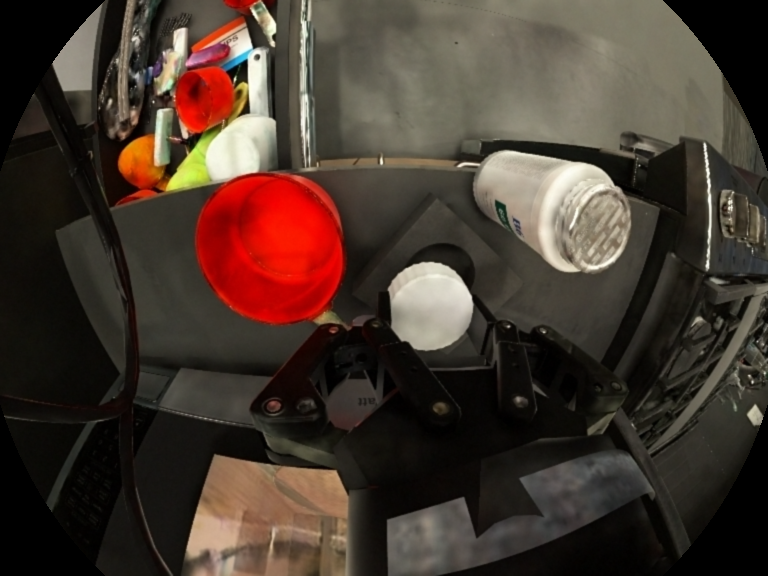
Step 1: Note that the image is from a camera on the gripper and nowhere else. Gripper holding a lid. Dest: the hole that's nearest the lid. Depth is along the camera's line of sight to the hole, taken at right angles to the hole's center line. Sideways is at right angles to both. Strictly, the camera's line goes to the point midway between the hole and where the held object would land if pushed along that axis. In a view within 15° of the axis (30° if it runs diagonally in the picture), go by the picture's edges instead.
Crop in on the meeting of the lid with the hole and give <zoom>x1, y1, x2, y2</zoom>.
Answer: <zoom>310, 180, 520, 390</zoom>
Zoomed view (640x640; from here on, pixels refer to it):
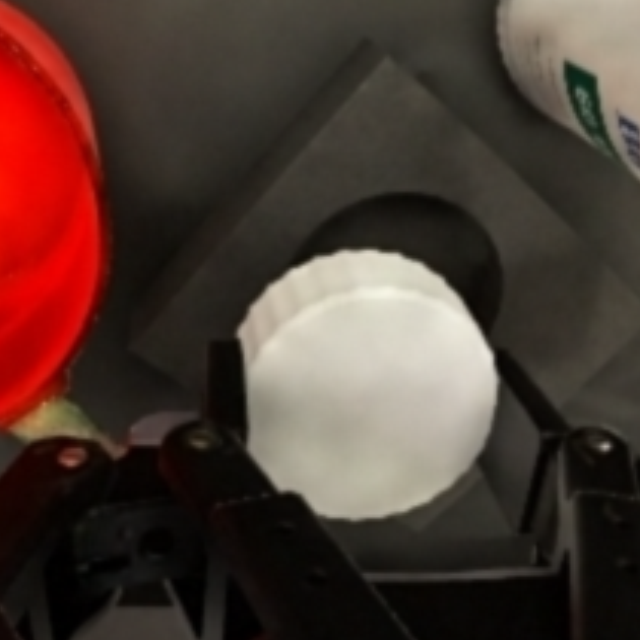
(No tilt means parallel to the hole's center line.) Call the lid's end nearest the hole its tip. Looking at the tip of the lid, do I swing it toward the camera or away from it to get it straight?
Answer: Toward
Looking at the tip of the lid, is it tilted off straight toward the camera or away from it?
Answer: Away
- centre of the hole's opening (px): (394, 300)
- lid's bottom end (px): (355, 367)
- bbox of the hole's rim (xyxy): [280, 192, 503, 395]
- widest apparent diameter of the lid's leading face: 249 px
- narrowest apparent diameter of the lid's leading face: 217 px
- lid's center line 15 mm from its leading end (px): (368, 404)
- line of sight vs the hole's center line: 31 degrees
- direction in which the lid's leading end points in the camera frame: [-0.03, -0.41, 0.91]
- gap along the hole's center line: 21.7 mm
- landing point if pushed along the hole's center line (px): (338, 316)
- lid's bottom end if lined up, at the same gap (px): (417, 349)
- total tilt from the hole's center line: 5 degrees
